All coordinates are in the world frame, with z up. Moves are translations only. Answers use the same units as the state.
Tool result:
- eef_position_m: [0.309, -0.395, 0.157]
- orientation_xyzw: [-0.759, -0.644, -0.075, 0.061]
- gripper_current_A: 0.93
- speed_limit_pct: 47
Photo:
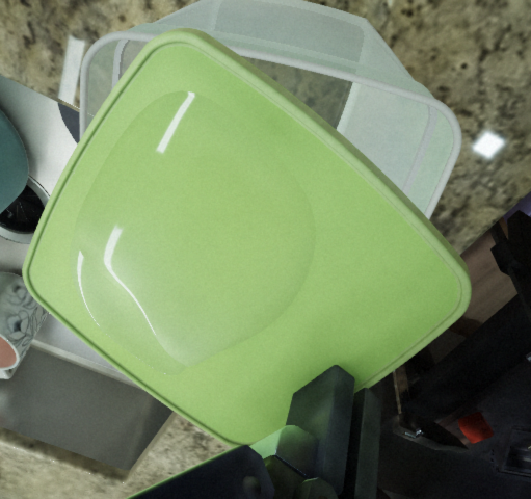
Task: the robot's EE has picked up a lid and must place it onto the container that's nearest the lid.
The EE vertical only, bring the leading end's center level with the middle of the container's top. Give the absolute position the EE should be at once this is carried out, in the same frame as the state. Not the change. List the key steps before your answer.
Now at [0.309, -0.395, 0.157]
Move by [0.000, 0.000, -0.016]
x: 0.309 + 0.000 = 0.309
y: -0.395 + 0.000 = -0.395
z: 0.157 - 0.016 = 0.141
Final answer: [0.309, -0.395, 0.141]
